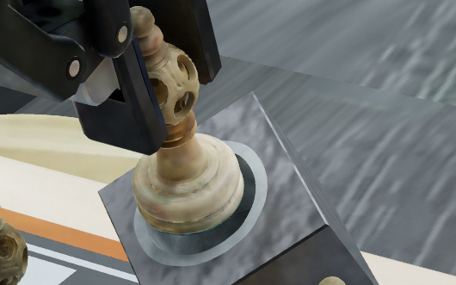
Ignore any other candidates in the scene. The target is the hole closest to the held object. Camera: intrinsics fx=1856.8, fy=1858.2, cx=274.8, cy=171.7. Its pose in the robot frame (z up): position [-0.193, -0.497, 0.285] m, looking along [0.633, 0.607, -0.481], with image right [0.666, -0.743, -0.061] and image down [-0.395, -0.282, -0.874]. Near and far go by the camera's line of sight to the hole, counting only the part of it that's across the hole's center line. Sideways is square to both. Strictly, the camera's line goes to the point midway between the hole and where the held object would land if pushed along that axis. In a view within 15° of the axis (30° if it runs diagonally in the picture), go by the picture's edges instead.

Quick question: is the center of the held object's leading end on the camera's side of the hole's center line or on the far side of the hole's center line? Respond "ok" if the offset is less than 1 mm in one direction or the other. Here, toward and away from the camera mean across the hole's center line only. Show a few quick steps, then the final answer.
Leading end at (192, 196), hole at (199, 201)
Gap along the axis ≈ 5.4 mm
Pushed straight in, it lands at (200, 206)
Its miss has a component of 3.9 px towards the camera
Scale that way ≈ 2.73 px/mm
Offset = 3.9 / 2.73 = 1.4 mm
Answer: Camera's side
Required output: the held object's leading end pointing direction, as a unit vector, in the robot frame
[0.32, 0.14, -0.94]
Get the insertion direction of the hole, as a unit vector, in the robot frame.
[0.53, 0.00, -0.85]
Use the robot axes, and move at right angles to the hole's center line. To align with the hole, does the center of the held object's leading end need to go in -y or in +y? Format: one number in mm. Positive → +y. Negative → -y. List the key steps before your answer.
Move right ≈ 0.6 mm, along [0.79, -0.36, 0.50]
Move away from the camera ≈ 1.4 mm, along [0.30, 0.93, 0.19]
y: 0.6 × -0.36 + 1.4 × 0.93 = 1.1 mm
Answer: 1.1
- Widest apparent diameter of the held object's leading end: 108 px
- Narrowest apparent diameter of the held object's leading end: 79 px
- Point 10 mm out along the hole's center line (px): (183, 182)
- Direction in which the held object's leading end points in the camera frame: [0.17, 0.66, 0.73]
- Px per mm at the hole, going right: 3.7
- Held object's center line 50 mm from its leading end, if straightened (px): (103, 90)
